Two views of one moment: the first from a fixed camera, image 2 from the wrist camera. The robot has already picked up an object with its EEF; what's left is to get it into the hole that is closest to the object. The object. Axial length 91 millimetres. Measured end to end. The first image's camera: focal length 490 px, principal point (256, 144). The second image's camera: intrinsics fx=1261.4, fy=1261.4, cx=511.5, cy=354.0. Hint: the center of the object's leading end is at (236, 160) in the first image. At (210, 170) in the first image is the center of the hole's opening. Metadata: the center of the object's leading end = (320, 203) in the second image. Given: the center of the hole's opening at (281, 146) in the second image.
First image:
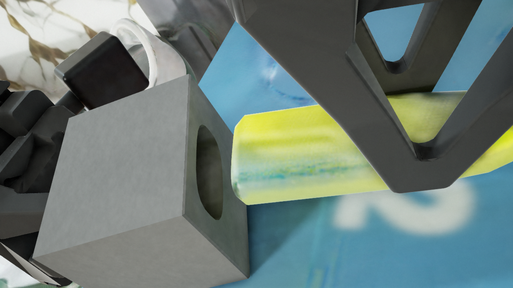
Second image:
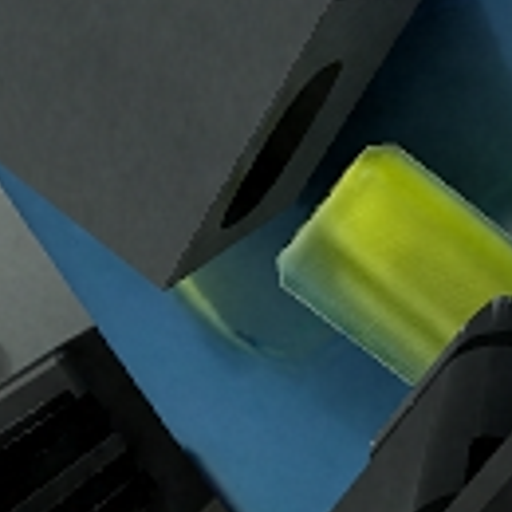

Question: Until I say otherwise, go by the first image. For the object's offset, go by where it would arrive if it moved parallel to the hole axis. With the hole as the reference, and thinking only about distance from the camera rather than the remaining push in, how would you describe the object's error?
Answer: Closer to the camera than the target
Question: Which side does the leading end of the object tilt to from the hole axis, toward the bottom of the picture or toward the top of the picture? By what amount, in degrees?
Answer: up, 10 degrees
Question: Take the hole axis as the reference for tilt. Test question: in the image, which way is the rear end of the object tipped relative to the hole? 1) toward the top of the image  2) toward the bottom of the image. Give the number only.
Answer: 2
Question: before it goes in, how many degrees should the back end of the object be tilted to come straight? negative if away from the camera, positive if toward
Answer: +4°
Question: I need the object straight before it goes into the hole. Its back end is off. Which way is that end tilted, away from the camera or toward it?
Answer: Away from the camera.
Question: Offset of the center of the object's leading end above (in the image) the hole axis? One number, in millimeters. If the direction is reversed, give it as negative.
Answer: +1
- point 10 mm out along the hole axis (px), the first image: (241, 161)
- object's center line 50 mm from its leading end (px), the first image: (419, 138)
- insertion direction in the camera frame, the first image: [-0.92, 0.29, 0.26]
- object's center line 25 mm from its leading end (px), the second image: (456, 309)
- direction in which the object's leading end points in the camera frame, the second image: [-0.77, -0.60, -0.21]
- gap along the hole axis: 10 mm
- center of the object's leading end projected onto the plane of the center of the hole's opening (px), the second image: (266, 160)
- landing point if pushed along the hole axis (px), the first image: (205, 169)
